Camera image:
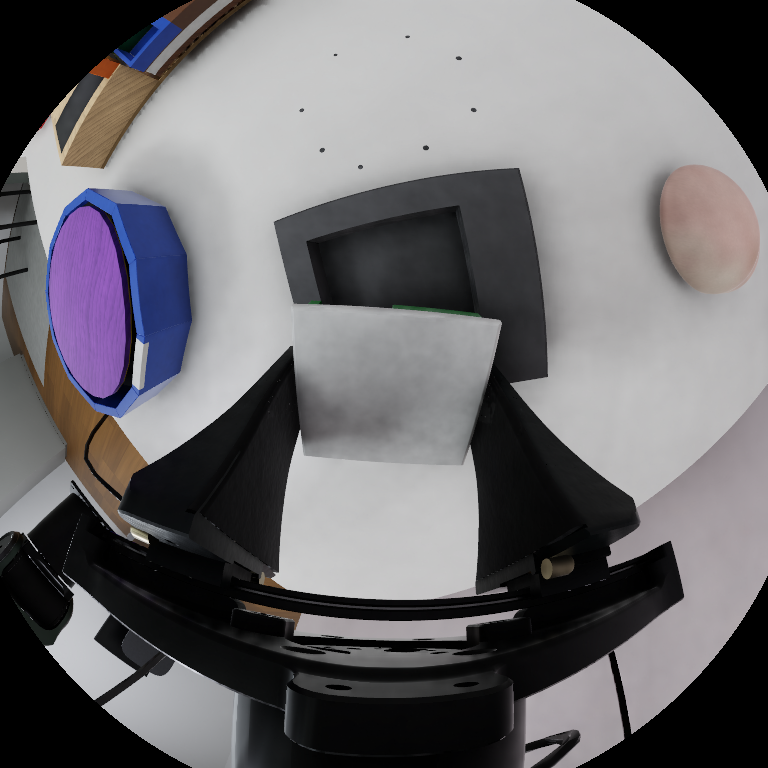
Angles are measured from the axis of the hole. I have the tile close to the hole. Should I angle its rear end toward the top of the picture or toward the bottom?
Top
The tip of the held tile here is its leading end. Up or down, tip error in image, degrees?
Up 6.6°
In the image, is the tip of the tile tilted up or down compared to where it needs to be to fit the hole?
up
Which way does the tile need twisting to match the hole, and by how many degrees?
Counterclockwise, 17.1°
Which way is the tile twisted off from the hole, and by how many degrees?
Clockwise, 17.1°
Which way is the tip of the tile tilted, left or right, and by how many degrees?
Left, 6.5 degrees
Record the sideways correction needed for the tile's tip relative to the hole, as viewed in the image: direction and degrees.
Right, 6.5°
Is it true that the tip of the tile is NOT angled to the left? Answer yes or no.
no
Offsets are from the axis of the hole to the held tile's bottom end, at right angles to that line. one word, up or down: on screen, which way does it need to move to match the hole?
up
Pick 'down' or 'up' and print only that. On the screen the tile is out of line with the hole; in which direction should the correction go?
up
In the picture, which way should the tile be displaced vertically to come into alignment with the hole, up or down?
Up
